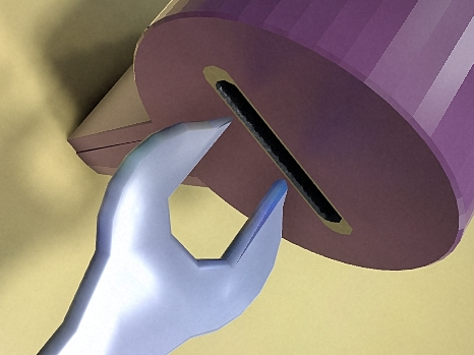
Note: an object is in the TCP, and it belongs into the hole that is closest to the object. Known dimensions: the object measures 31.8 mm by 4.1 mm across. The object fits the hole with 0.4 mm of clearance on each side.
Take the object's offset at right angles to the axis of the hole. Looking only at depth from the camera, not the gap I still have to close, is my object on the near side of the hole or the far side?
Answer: It's on the near side.

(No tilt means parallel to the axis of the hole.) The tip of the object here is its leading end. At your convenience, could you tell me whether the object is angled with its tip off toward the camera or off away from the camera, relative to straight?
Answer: Toward

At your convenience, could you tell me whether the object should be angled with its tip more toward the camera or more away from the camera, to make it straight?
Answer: Away

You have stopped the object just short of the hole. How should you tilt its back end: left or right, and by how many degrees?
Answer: Right, 3°

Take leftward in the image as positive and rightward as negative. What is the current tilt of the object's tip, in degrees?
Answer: -3°

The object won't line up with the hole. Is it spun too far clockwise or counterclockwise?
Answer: It's spun 3° too far clockwise.

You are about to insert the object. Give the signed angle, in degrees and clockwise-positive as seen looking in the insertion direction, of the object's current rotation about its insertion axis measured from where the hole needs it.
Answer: +3°

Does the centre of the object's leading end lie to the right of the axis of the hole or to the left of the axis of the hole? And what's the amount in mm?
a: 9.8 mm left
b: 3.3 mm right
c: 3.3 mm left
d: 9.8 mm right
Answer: c

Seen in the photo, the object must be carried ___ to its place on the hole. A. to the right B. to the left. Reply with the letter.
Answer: A
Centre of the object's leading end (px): (258,148)
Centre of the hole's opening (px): (280,154)
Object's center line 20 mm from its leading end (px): (177,249)
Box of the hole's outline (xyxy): [217, 81, 338, 222]
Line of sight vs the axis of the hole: 62°
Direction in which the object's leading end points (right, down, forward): [0.63, -0.71, 0.33]
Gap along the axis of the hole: 3.5 mm
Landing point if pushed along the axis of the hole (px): (269,132)
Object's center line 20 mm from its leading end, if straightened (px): (185,251)
